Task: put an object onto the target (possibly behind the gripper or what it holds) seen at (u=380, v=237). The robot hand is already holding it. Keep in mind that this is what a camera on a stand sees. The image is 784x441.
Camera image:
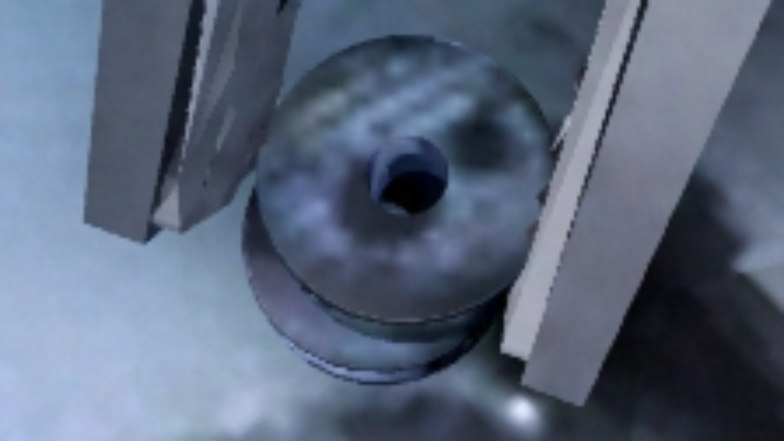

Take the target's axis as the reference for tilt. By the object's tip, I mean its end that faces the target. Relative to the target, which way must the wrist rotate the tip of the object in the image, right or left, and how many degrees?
Left, 3.9 degrees
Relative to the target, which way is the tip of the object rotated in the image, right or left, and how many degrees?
Right, 3.9 degrees
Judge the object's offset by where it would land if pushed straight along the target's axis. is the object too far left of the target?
no
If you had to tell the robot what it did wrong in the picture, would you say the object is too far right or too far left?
I'd say it's too far right.
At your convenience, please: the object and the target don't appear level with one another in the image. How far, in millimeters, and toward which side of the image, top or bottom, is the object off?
Toward the top, 1.6 mm
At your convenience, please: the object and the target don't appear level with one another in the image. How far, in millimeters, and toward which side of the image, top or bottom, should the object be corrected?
Toward the bottom, 1.6 mm
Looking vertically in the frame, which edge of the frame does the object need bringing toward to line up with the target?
The bottom edge
